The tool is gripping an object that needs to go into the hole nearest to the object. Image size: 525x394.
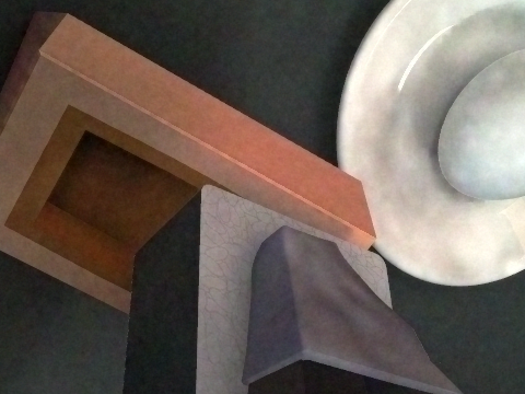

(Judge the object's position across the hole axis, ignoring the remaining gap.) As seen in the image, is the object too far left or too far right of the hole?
Too far right

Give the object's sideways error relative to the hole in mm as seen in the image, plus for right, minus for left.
+19 mm

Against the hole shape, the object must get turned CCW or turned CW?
CCW

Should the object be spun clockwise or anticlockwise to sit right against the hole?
anticlockwise

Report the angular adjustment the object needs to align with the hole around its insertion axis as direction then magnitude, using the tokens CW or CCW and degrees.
CCW 3

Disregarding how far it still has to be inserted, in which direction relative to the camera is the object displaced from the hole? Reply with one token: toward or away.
toward

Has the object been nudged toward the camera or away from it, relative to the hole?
Toward it

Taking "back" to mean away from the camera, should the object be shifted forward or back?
back

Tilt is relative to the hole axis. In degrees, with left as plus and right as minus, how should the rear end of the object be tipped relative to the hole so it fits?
+4°

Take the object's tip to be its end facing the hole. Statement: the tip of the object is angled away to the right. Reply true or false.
false

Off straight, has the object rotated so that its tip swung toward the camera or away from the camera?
Toward the camera
